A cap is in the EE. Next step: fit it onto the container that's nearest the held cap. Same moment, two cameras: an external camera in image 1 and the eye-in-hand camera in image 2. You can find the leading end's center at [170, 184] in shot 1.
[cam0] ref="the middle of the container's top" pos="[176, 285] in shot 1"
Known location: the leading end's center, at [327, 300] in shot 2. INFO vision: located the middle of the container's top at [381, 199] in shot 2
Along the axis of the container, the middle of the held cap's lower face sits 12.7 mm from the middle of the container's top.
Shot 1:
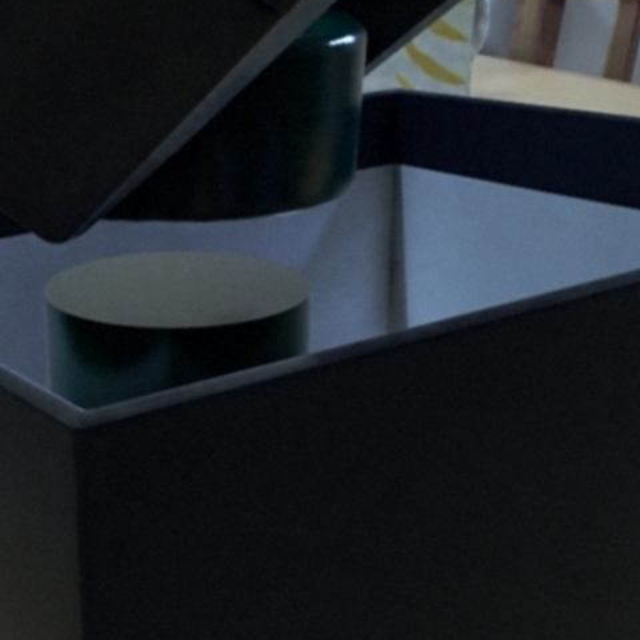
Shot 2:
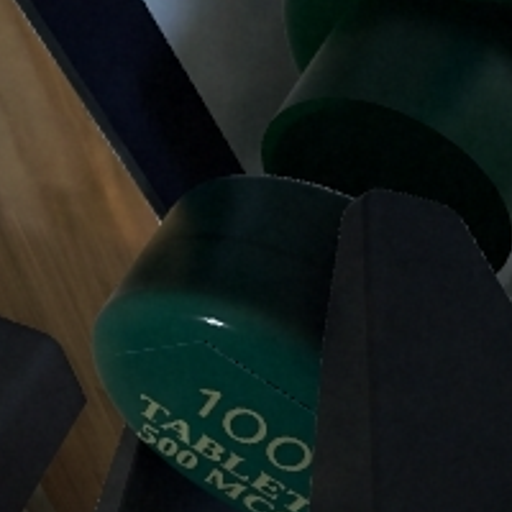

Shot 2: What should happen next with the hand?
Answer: Move the cap 3.7 mm towards the camera. Then slide it straight on.
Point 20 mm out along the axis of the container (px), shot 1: [174, 111]
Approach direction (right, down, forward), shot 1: [0.04, 0.93, 0.35]
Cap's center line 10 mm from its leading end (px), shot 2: [289, 376]
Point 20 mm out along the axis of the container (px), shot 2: [306, 339]
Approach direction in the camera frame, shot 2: [0.44, -0.61, 0.66]
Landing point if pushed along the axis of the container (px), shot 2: [372, 216]
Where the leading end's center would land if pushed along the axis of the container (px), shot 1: [172, 294]
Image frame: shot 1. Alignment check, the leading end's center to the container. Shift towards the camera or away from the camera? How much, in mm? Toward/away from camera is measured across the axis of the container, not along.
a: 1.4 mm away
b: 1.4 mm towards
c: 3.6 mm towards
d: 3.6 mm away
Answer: d
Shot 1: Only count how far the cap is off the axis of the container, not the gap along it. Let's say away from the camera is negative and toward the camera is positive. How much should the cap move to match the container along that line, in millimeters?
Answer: -3.6 mm
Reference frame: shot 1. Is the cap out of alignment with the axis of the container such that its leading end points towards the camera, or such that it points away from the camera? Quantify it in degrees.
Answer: 1 degree towards
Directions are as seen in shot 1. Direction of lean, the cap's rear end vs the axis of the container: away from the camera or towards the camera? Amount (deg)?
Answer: 1 degree away
